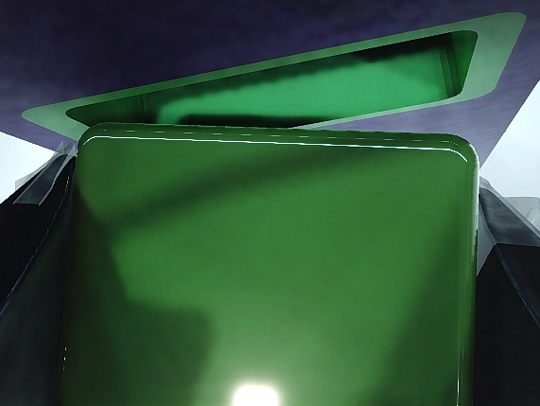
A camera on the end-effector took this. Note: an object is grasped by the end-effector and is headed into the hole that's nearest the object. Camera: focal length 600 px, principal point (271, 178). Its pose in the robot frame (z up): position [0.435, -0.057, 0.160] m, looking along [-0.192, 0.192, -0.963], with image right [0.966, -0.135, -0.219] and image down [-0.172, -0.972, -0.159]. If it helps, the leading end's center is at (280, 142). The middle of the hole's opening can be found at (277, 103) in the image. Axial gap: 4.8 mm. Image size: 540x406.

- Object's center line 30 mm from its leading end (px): (264, 393)
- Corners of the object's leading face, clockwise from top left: (77, 117), (478, 130), (449, 162), (146, 149)
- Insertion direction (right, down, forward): [-0.12, -0.97, 0.19]
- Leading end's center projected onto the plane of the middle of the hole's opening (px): (276, 104)
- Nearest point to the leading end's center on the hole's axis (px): (282, 140)
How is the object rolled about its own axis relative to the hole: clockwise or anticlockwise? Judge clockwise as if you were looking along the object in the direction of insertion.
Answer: Clockwise
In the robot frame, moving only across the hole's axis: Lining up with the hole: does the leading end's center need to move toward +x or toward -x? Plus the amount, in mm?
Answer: +x, 0.2 mm
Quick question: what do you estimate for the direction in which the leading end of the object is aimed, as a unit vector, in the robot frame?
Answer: [0.21, 0.98, 0.04]
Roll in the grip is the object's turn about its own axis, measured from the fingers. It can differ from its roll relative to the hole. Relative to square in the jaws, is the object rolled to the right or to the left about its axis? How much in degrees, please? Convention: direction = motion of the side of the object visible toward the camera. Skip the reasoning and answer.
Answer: Left, 13 degrees
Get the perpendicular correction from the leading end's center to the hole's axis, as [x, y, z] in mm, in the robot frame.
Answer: [0.2, 0.0, 0.4]
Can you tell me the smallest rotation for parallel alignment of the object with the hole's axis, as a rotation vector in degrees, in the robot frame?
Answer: [-2, 0, 11]
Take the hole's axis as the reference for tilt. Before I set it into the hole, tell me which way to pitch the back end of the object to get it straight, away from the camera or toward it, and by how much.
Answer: Toward the camera by 4°
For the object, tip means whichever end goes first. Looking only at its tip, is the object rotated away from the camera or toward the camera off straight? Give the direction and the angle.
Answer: Toward the camera, 4°
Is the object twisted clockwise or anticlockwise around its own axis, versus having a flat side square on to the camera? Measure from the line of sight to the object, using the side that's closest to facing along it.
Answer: Anticlockwise
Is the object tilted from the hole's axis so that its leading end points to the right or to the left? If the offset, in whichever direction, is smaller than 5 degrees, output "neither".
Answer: Right
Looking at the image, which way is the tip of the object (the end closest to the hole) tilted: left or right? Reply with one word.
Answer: right
